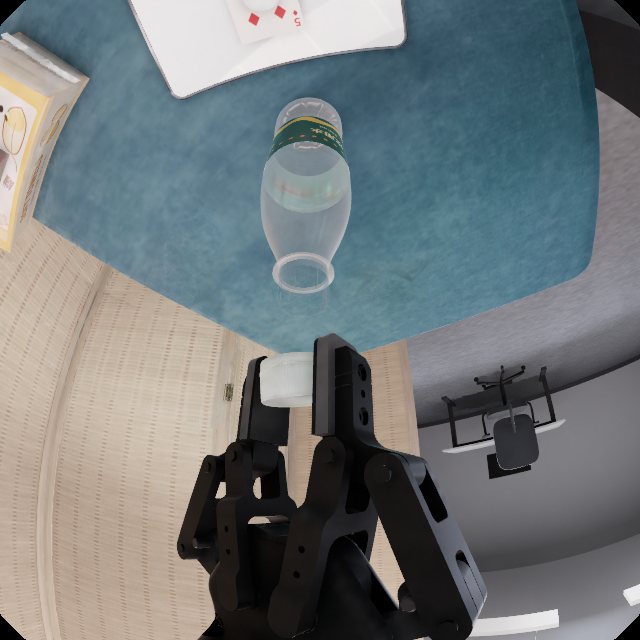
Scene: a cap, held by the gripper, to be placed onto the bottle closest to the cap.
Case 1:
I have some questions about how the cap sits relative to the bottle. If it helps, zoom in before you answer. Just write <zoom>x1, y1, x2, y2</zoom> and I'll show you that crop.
<zoom>220, 250, 410, 440</zoom>
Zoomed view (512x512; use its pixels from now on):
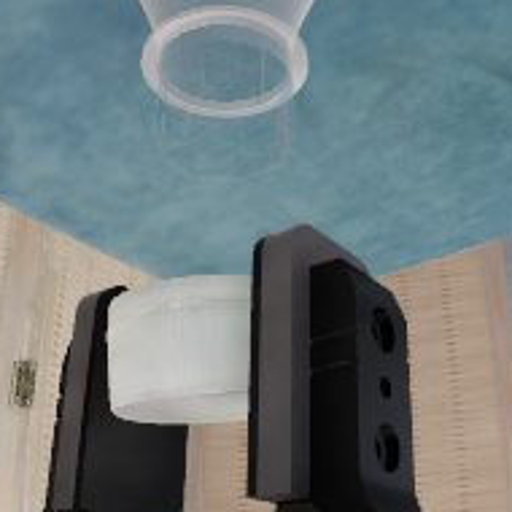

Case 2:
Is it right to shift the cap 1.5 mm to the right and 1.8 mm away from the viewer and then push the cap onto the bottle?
No. Swing the cap's tail end 5 degrees to the left and 7 degrees toward the viewer, pivoting on its leading end. Then make that move, and guide it straight on.
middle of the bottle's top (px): (222, 143)
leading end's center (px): (208, 304)
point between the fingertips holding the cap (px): (218, 319)
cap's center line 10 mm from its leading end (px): (212, 368)
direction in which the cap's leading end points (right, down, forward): [-0.08, -0.91, 0.40]
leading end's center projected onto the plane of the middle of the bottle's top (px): (213, 137)
